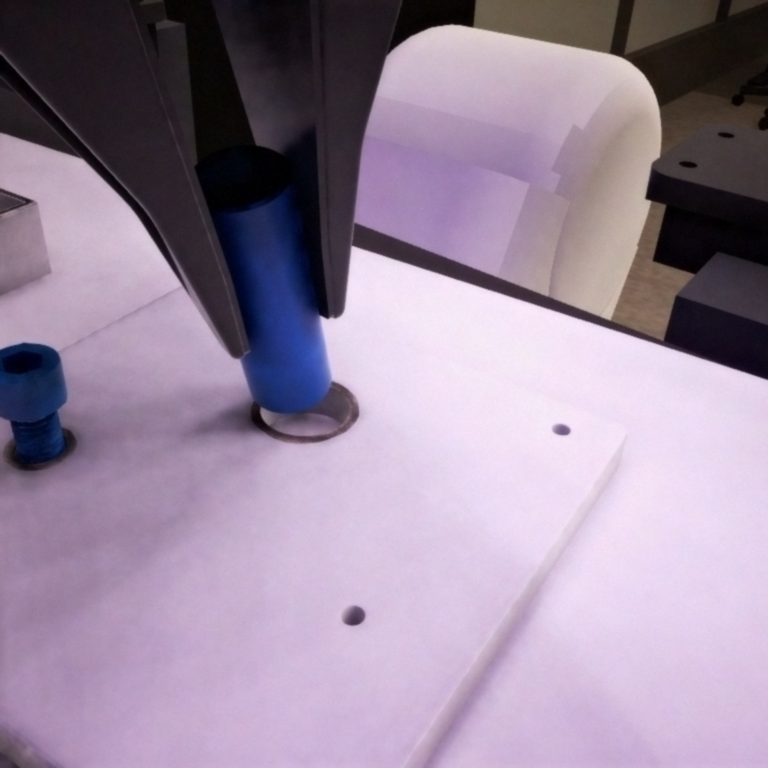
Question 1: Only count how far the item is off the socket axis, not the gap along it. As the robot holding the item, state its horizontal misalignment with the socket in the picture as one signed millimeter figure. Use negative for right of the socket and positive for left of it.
+3 mm
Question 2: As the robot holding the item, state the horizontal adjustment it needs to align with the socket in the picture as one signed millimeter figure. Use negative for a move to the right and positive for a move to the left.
-3 mm
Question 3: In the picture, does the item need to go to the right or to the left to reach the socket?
It needs to go to the right.
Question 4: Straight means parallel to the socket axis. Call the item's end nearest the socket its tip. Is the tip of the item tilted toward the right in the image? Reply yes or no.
yes
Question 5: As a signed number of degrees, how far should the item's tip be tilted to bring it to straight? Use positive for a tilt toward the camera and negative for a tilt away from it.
+15.6°
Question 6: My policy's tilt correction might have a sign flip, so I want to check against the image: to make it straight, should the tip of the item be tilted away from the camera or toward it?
The tip should be tilted toward the camera.
